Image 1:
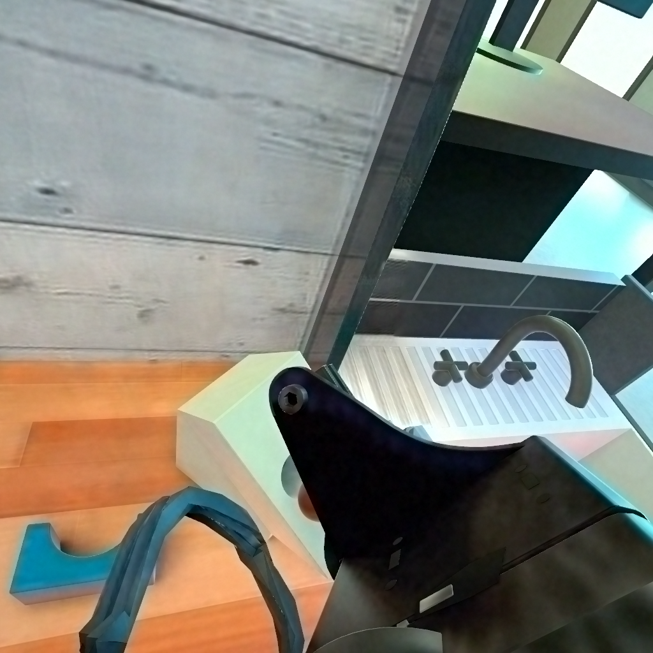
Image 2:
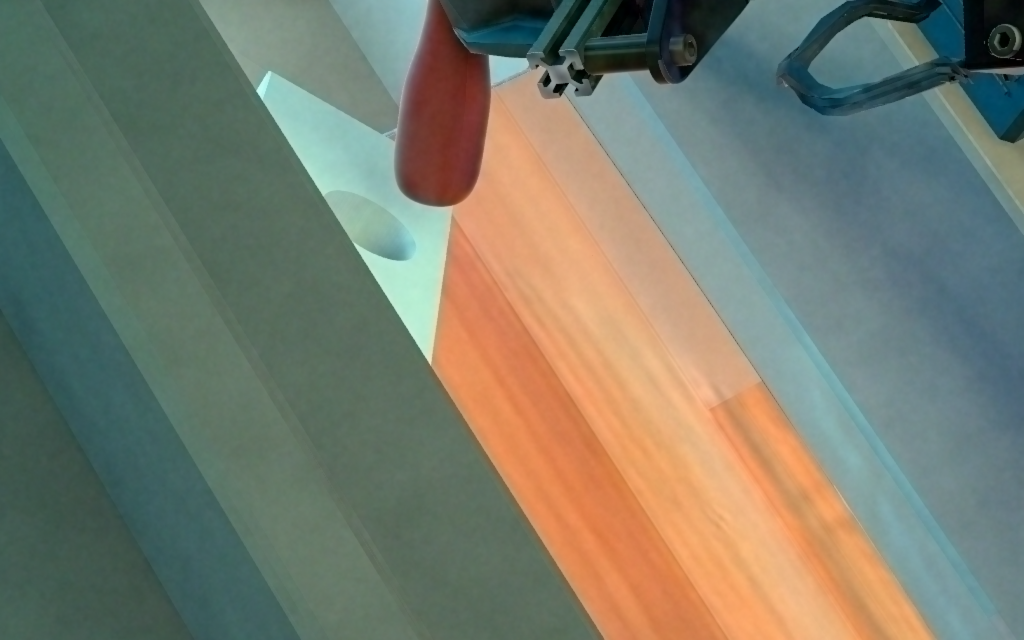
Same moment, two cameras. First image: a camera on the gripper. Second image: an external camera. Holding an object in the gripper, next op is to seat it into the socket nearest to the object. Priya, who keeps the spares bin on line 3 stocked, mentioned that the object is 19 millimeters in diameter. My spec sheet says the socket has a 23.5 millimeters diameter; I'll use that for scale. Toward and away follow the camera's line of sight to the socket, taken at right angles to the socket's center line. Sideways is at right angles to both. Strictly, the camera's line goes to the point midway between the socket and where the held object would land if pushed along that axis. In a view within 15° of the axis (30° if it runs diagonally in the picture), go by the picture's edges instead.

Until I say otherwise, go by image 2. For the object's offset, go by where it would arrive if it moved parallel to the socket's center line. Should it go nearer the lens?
Yes
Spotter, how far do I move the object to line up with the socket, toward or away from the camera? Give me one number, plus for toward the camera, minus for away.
+4.4 mm
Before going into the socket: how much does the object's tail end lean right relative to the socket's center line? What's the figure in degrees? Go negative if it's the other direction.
-22.0
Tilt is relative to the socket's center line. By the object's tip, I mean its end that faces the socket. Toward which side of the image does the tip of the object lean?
Right
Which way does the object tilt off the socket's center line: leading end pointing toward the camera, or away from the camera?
Away
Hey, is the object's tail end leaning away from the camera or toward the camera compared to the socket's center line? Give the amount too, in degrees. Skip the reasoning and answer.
8.5° toward
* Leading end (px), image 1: [309, 498]
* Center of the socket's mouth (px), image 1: [304, 473]
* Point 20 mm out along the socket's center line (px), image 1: [327, 483]
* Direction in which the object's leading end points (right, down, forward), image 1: [-0.73, 0.36, 0.59]
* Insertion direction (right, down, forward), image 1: [-0.54, 0.09, 0.83]
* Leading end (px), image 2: [433, 190]
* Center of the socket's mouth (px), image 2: [369, 225]
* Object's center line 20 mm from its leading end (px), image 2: [444, 109]
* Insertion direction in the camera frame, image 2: [-0.52, 0.75, 0.42]
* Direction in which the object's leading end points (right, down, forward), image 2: [-0.14, 0.84, 0.53]
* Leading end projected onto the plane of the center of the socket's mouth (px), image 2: [402, 236]
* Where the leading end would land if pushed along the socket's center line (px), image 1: [295, 491]
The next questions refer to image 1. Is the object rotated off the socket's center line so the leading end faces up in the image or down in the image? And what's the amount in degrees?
22.8° down
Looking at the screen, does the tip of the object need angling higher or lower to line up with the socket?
Higher
